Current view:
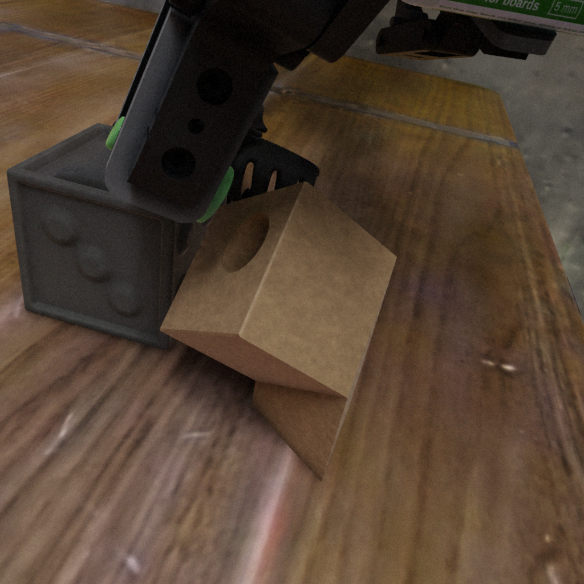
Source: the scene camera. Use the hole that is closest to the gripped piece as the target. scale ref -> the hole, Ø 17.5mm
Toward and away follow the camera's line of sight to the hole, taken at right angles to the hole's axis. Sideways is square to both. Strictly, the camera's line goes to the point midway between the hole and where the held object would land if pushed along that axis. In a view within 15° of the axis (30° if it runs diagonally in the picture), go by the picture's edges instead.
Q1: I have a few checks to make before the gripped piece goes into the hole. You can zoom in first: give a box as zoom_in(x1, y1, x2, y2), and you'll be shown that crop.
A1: zoom_in(90, 50, 340, 300)
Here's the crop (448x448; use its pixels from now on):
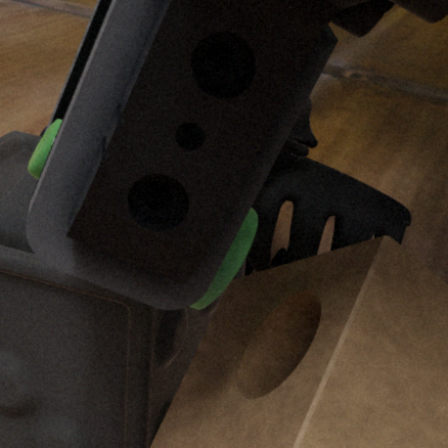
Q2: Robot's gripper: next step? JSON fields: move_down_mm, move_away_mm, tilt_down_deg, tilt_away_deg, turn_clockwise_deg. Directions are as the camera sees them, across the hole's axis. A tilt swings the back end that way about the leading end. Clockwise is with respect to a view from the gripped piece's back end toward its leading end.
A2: {"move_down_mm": 5.2, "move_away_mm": -3.5, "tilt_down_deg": -3, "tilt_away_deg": -3, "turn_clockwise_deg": 0}
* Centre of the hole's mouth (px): (278, 344)
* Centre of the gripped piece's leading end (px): (224, 259)
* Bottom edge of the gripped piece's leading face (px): (194, 309)
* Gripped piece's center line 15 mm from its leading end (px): (127, 198)
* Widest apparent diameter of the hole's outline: 126 px
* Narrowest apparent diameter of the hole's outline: 54 px
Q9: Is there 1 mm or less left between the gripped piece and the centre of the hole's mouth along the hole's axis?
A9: No
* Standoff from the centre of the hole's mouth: 12 mm
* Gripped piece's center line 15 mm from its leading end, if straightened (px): (132, 193)
